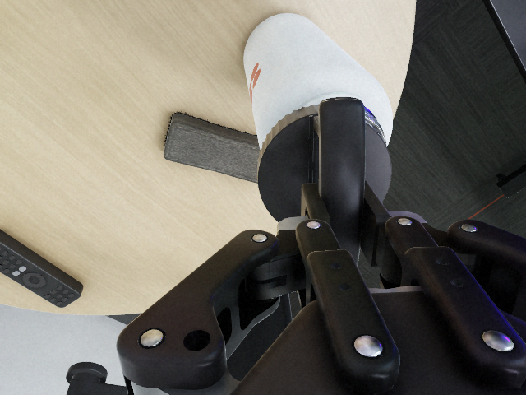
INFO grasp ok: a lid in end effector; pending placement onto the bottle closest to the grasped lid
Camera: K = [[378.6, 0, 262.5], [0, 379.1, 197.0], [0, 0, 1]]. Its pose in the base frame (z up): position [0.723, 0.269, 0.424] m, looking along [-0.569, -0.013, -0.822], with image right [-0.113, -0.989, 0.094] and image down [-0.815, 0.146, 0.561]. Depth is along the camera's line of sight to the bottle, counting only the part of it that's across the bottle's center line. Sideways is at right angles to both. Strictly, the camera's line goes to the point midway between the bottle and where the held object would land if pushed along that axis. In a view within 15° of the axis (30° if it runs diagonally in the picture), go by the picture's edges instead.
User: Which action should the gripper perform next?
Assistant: Swing the lid's back end 10° away from the camera, pivoting on its leading end. Move the lid 12 mm right and 11 mm away from the camera. Then push it straight on.
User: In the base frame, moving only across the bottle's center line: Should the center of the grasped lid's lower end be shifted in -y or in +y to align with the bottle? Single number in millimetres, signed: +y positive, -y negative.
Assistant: -15
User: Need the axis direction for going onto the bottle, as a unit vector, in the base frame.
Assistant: [0.00, 0.00, -1.00]
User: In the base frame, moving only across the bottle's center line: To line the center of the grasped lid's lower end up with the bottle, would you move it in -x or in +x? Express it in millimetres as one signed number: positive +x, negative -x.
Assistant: -5
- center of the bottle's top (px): [339, 158]
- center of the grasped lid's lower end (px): [318, 165]
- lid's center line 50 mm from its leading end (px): [335, 204]
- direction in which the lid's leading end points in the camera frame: [-0.01, -0.42, 0.91]
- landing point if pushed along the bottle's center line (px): [314, 154]
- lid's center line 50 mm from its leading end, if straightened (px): [342, 219]
